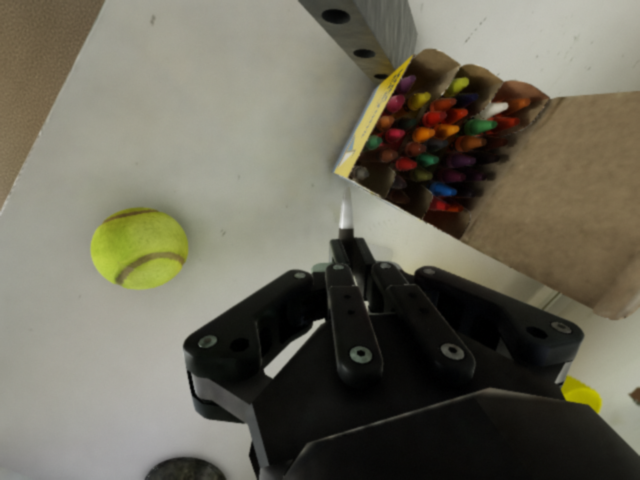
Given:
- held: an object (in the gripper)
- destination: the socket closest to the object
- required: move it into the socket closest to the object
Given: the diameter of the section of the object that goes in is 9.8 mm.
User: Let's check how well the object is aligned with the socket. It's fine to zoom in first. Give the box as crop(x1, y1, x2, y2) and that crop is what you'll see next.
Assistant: crop(200, 0, 520, 320)
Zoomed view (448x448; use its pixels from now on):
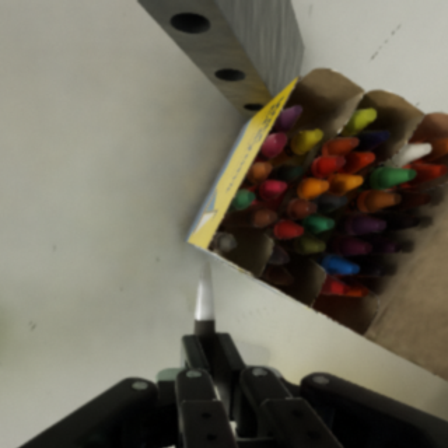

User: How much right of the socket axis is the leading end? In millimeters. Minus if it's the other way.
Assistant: 0

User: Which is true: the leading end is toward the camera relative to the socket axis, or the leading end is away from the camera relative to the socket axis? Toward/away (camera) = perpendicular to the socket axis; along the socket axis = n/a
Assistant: toward

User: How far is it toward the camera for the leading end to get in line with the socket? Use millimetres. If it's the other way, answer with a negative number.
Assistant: -5
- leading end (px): (206, 261)
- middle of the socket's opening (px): (230, 75)
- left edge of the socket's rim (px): (214, 73)
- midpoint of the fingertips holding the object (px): (204, 354)
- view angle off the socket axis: 72°
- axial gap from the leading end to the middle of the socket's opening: 72 mm
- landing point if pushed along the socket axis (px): (230, 70)
